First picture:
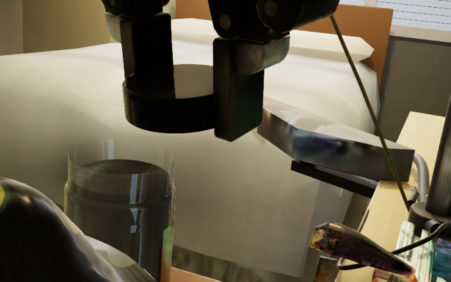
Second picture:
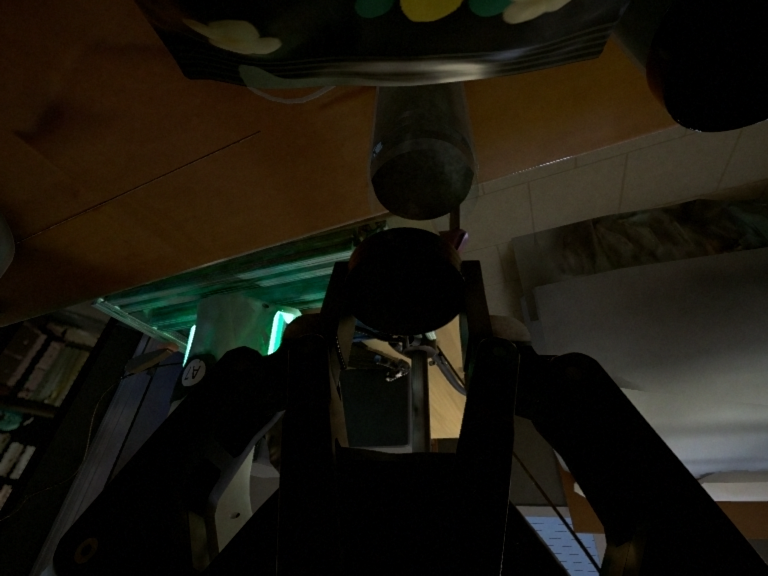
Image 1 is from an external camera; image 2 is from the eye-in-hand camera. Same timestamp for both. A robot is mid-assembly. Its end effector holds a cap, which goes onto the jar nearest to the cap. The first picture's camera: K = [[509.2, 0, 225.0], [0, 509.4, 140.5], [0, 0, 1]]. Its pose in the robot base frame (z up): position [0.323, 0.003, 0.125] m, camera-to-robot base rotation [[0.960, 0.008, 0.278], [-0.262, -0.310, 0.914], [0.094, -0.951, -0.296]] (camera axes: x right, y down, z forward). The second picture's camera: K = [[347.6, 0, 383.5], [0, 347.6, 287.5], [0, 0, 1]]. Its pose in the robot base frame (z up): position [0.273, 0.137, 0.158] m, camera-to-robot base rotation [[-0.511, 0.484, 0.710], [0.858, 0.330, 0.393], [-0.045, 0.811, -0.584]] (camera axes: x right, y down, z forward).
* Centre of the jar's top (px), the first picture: (121, 175)
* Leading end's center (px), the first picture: (182, 111)
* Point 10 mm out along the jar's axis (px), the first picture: (122, 150)
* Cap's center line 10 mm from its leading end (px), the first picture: (180, 87)
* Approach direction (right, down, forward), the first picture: [-0.09, 0.95, 0.30]
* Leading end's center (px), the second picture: (404, 274)
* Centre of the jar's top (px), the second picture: (422, 184)
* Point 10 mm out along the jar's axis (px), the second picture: (422, 202)
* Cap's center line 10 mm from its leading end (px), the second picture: (404, 292)
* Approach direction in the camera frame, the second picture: [0.04, -0.81, 0.58]
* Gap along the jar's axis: 24 mm
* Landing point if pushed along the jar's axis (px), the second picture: (405, 230)
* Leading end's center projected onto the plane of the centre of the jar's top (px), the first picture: (178, 167)

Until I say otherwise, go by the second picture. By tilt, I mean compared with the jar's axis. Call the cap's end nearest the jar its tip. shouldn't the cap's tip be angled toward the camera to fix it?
yes

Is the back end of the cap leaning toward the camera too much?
Yes

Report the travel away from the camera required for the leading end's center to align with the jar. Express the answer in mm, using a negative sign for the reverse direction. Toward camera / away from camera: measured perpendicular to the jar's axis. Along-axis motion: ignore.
-24

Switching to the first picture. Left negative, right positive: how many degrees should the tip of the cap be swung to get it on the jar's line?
-7°

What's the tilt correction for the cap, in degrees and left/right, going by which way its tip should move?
7° left
